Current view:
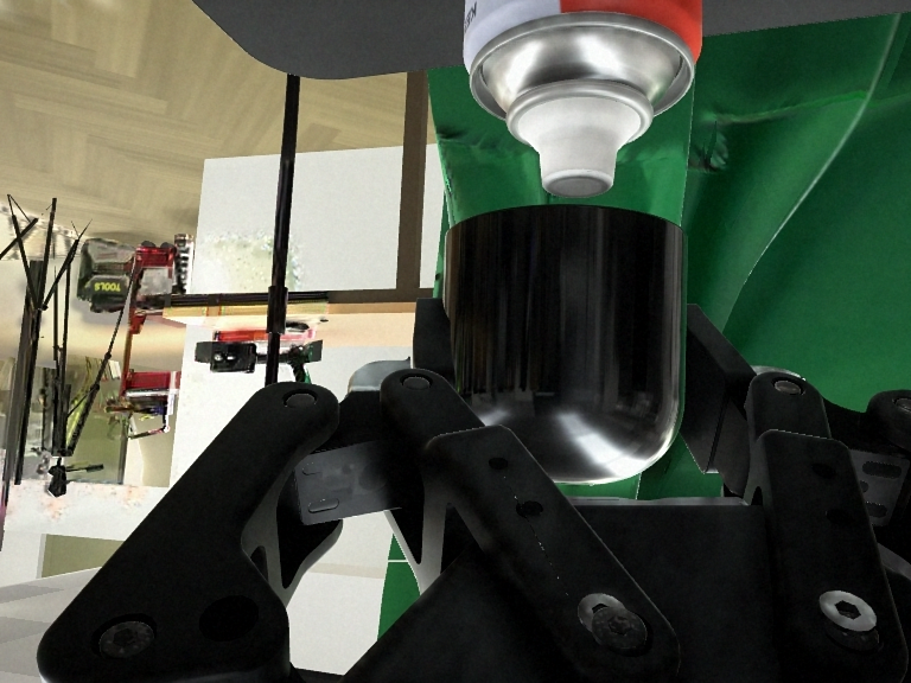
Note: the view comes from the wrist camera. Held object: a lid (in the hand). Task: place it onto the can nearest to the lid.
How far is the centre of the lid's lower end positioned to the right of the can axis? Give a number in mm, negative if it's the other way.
-2.8
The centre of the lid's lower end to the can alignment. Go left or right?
Right
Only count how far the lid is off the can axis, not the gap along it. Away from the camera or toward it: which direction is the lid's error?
Away from the camera.
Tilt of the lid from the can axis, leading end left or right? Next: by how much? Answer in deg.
Right, 0.5°
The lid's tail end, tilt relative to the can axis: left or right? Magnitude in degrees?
Left, 0.5°
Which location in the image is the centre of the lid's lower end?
[563, 243]
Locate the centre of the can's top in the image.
[577, 187]
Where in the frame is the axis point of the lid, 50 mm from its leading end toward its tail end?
[557, 468]
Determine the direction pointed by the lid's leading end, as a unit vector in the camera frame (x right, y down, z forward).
[0.05, -0.99, 0.15]
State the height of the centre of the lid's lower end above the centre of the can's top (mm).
11.6 mm
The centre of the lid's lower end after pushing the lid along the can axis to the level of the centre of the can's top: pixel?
[564, 193]
